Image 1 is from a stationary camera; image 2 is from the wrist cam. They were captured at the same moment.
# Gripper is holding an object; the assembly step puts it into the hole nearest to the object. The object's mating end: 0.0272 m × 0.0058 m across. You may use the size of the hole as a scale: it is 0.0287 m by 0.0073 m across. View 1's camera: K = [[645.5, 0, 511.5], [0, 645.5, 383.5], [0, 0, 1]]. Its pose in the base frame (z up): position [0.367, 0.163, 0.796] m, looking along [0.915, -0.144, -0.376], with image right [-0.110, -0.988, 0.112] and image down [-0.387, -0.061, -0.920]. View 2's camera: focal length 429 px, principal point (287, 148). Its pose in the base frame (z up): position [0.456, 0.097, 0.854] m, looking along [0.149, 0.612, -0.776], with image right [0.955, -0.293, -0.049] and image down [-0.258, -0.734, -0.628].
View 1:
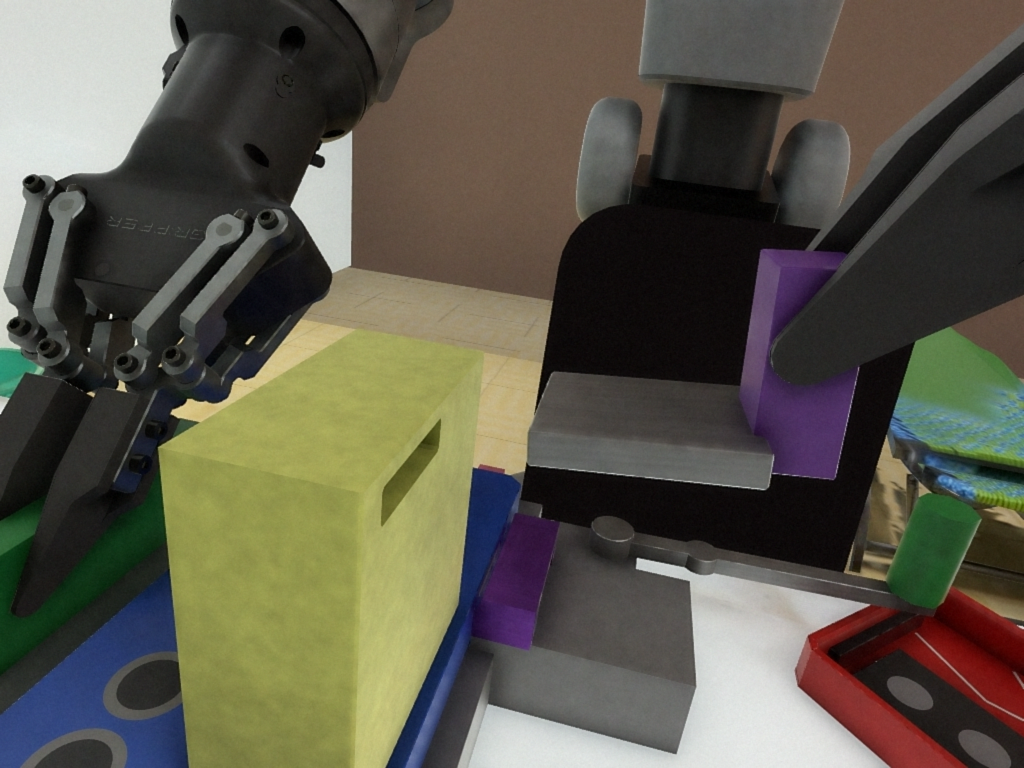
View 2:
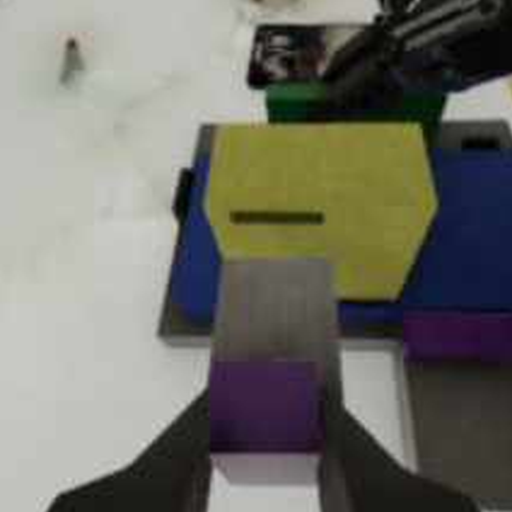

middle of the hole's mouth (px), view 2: (276, 218)
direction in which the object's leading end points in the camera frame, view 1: [-0.98, -0.08, 0.17]
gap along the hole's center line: 20.3 mm
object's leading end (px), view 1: (540, 413)
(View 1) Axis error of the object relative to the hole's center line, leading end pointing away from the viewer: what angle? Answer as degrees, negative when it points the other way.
+1
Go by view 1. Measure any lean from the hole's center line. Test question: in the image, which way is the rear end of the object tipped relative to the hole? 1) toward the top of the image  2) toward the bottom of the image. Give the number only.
1
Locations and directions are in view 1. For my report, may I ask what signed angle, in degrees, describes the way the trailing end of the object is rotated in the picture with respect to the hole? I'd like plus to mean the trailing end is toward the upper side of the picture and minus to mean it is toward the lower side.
+6°
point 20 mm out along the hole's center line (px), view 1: (525, 491)
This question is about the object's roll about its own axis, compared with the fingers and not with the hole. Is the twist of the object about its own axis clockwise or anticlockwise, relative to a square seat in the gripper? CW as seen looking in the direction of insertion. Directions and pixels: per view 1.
anticlockwise
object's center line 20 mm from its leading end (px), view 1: (664, 424)
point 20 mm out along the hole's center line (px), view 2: (273, 282)
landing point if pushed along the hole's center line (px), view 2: (281, 193)
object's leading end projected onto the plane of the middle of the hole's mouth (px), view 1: (423, 390)
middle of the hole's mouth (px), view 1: (414, 467)
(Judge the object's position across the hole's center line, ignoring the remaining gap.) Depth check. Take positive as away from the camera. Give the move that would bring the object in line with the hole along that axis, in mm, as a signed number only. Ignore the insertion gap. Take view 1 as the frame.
+4.5
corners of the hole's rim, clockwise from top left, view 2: (228, 211), (324, 212), (323, 224), (231, 223)
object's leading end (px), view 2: (278, 262)
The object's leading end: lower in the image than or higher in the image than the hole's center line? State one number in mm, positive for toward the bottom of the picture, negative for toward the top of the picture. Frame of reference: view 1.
-13.1
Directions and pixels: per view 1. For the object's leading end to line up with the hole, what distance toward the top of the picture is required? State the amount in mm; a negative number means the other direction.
-13.1
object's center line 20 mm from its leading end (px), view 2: (276, 344)
